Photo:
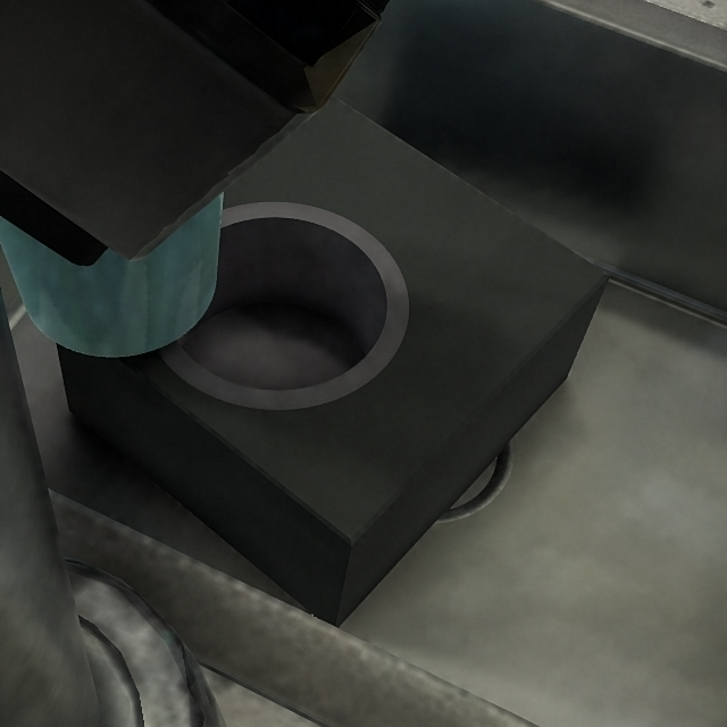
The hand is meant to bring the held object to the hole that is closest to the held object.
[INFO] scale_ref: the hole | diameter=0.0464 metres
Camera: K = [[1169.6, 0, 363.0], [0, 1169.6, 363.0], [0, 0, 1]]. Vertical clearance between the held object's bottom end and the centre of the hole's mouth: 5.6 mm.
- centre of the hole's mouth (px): (277,299)
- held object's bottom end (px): (120,282)
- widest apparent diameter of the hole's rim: 221 px
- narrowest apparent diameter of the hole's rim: 172 px
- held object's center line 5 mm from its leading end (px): (118,266)
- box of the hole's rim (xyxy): [165, 217, 387, 390]
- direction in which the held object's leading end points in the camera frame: [-0.08, 0.58, 0.81]
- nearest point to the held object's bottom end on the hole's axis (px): (278,282)

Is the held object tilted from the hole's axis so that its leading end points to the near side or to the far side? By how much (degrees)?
0°
